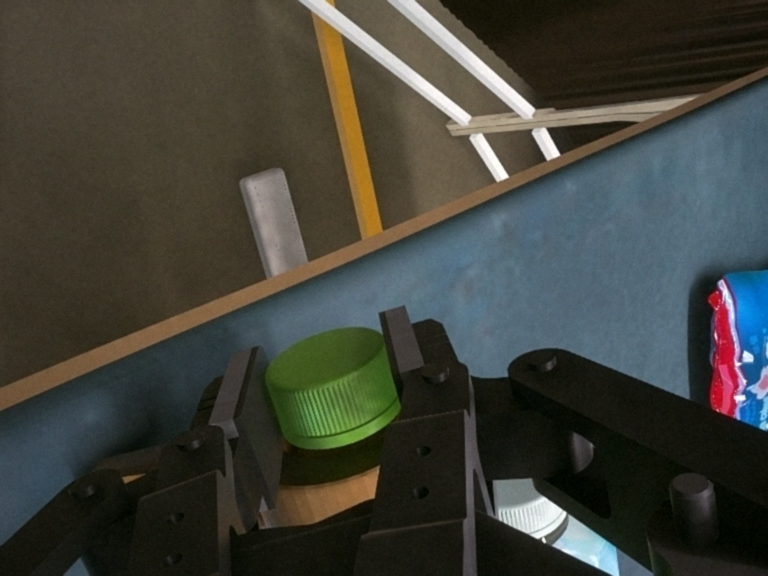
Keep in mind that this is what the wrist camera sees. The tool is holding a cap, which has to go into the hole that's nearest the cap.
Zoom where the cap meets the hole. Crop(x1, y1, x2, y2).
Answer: crop(270, 290, 500, 520)
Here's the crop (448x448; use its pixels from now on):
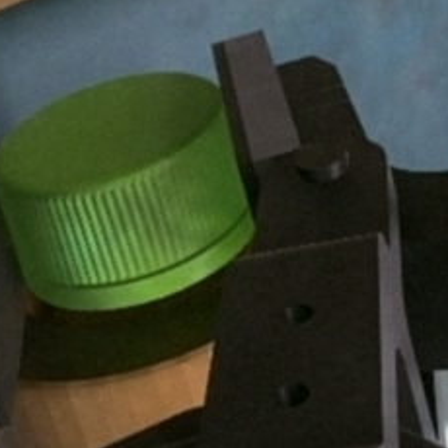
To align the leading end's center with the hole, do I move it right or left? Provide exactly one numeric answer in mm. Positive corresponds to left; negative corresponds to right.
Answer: 1.8
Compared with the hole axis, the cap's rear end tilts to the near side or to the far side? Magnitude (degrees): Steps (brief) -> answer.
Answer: Leading end at (143, 236)
10 mm back along its center line: (120, 166)
If it were straight, that would be at (121, 167)
The difference has a component of 0.4 px to the far side
At about 3.63 px/mm, that's 0.4 / 3.63 = 0.1 mm
Its rear end leans asin(0.1 / 10) = 1° that way, so its leading end points to the near side
So: Far side, 1°
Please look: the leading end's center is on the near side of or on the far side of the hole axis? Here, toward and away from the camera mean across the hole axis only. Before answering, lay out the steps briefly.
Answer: Leading end at (143, 236), hole at (134, 253)
Gap along the axis ≈ 5.6 mm
Pushed straight in, it lands at (155, 275)
Its miss has a component of 27.0 px to the near side
Scale that way ≈ 4.0 px/mm
Offset = 27.0 / 4.0 = 6.8 mm
So: Near side
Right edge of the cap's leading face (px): (258, 196)
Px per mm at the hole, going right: 7.8
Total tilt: 1°
